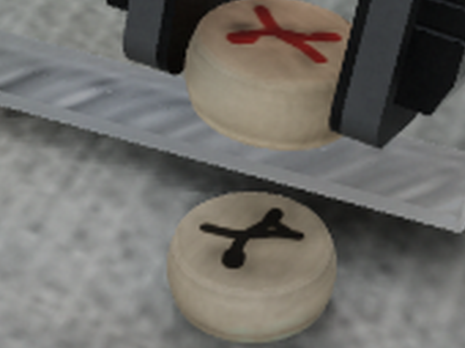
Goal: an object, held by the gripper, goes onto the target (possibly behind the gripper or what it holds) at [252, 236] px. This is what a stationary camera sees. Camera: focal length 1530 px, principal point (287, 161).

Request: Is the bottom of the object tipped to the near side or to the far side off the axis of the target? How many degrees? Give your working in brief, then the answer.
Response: If it were straight, the object would be seen about 55° from end-on
It's seen about 58° from end-on
Its top leans 58 - 55 = 3° to the far side, so its bottom points to the near side
Final answer: 3 degrees to the near side
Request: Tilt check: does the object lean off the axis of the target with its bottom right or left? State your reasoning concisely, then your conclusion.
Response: Bottom at (273, 106)
10 mm back along its center line: (282, 43)
If it were straight, that would be at (275, 45)
The difference has a component of 7.0 px right
At about 7.51 px/mm, that's 7.0 / 7.51 = 0.9 mm
Its top leans asin(0.9 / 10) = 5° that way, so its bottom points left
Final answer: Left
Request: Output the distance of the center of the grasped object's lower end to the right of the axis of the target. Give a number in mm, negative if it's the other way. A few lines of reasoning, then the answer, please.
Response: Bottom at (273, 106), target at (252, 236)
Gap along the axis ≈ 24.3 mm
Pushed straight on, it lands at (268, 243)
Its miss has a component of 16.6 px right
Scale that way ≈ 6.81 px/mm
Offset = 16.6 / 6.81 = 2.4 mm
Final answer: 2.4
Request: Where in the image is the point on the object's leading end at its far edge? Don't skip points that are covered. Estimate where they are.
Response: (274, 62)
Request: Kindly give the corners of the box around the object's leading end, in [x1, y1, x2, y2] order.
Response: [188, 61, 359, 156]
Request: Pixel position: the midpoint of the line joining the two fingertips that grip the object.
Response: (285, 38)
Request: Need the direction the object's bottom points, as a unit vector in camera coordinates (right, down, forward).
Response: [-0.13, 0.82, 0.56]
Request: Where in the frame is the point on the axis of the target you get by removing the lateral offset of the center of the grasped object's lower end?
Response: (256, 100)
